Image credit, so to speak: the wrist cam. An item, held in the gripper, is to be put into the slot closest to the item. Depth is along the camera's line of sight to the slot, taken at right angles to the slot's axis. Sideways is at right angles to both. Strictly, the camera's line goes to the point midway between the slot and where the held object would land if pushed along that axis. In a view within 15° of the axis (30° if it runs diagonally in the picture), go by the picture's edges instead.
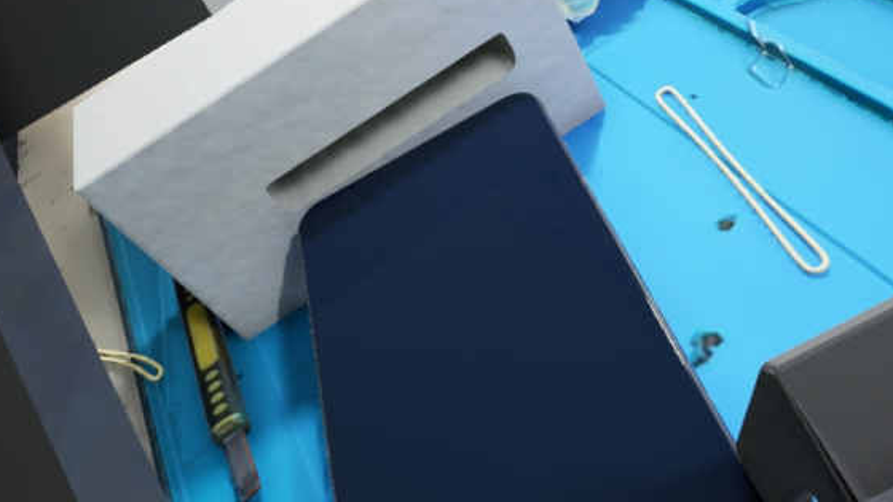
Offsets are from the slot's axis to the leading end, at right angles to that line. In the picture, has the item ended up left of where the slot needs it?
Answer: No
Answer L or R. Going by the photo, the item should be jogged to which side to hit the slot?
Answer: L
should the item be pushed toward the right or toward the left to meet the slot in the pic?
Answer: toward the left
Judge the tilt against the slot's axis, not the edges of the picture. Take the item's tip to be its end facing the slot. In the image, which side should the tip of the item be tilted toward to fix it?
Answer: Left
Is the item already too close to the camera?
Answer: No
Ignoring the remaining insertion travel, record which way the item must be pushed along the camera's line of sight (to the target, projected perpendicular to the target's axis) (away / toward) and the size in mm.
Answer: Toward, 6.0 mm
